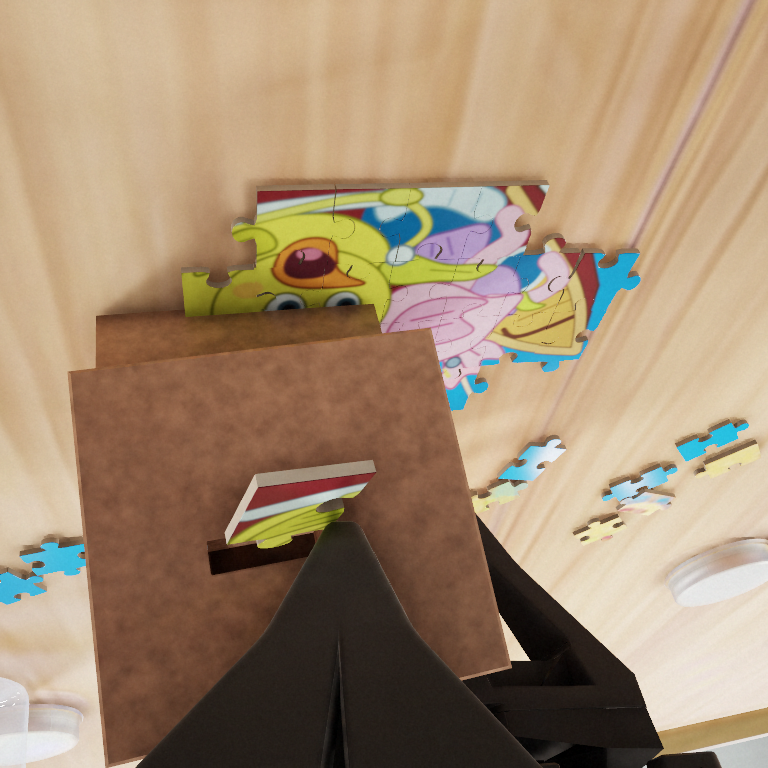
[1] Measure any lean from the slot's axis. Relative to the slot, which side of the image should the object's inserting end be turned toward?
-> Right
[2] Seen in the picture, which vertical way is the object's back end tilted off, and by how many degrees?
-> Up, 12.2°
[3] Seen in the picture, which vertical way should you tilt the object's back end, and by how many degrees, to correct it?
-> Down, 12.2°
